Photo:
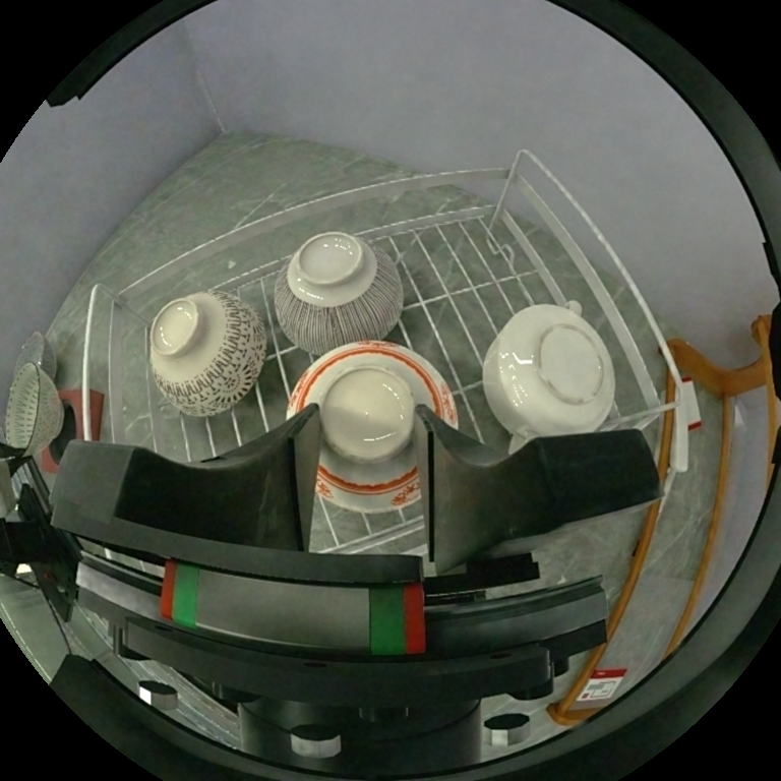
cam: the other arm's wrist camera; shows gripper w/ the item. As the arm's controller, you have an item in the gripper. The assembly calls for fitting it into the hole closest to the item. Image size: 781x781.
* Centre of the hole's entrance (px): (61, 431)
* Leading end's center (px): (55, 418)
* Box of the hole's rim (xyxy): [48, 401, 76, 462]
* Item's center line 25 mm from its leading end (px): (41, 414)
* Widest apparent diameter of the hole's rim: 61 px
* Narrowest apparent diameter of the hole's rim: 27 px
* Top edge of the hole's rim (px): (66, 401)
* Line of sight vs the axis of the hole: 59°
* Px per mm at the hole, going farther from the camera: 0.3
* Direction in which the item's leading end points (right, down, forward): [-0.02, 0.24, 0.97]
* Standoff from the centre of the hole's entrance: 7.0 mm
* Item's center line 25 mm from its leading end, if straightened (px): (41, 414)
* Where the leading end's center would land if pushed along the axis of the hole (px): (58, 419)
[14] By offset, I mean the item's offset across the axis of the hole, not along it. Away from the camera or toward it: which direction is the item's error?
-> Away from the camera.
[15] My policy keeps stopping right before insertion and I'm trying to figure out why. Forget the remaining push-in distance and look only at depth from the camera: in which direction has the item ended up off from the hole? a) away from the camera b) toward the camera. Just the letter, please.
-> a
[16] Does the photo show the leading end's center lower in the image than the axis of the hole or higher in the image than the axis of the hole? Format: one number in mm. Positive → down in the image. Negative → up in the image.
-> -15.3
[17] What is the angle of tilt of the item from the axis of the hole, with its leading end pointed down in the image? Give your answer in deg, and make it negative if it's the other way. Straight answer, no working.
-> 0
